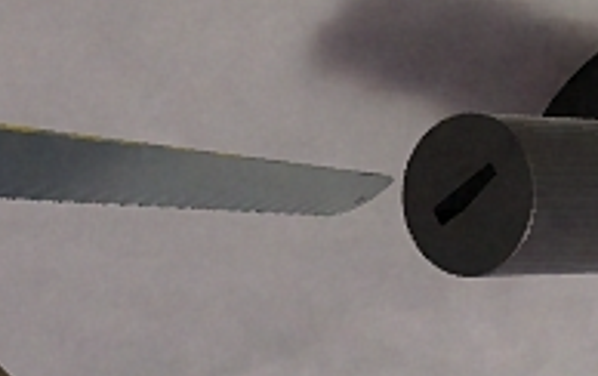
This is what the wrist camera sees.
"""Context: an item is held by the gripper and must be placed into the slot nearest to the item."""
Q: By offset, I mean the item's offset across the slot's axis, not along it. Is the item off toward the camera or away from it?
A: toward
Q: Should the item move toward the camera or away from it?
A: away
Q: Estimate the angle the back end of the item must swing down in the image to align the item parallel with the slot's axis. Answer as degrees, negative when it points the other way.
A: 1.3
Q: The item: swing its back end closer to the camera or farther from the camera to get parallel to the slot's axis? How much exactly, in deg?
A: 22.0° farther
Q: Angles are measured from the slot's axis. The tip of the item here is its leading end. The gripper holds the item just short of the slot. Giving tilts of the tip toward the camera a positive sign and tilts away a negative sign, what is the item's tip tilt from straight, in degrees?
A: -22.0°
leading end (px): [371, 197]
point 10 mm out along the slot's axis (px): [430, 194]
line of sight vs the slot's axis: 36.5°
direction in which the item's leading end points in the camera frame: [0.35, -0.01, 0.94]
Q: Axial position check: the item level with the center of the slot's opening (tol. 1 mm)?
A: no
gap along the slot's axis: 29.0 mm
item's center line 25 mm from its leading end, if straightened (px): [267, 196]
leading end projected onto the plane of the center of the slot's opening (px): [479, 198]
